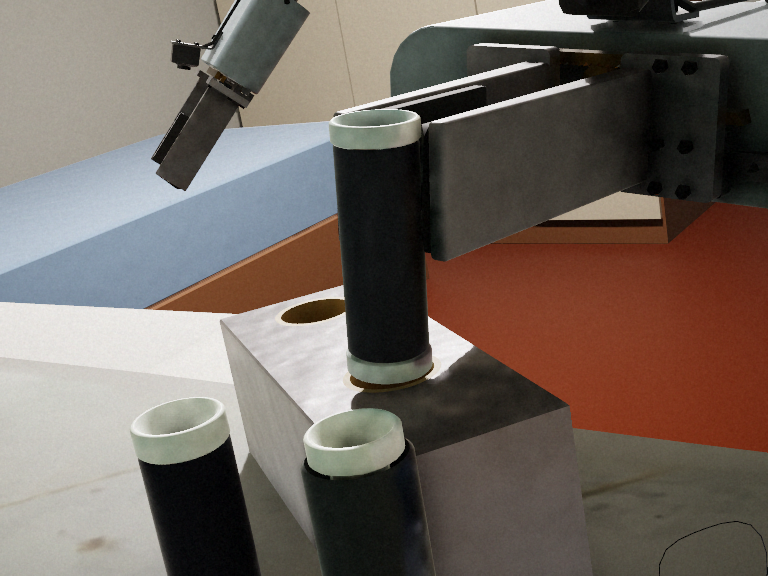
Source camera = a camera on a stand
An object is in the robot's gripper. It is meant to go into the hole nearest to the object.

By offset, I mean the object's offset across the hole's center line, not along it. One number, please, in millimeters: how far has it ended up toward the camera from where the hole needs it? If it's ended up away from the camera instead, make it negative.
+8.2 mm

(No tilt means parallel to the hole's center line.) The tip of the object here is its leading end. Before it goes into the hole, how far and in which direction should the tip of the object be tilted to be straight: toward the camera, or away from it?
3.2° toward the camera

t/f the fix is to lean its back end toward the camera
false

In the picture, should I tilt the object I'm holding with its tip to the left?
No
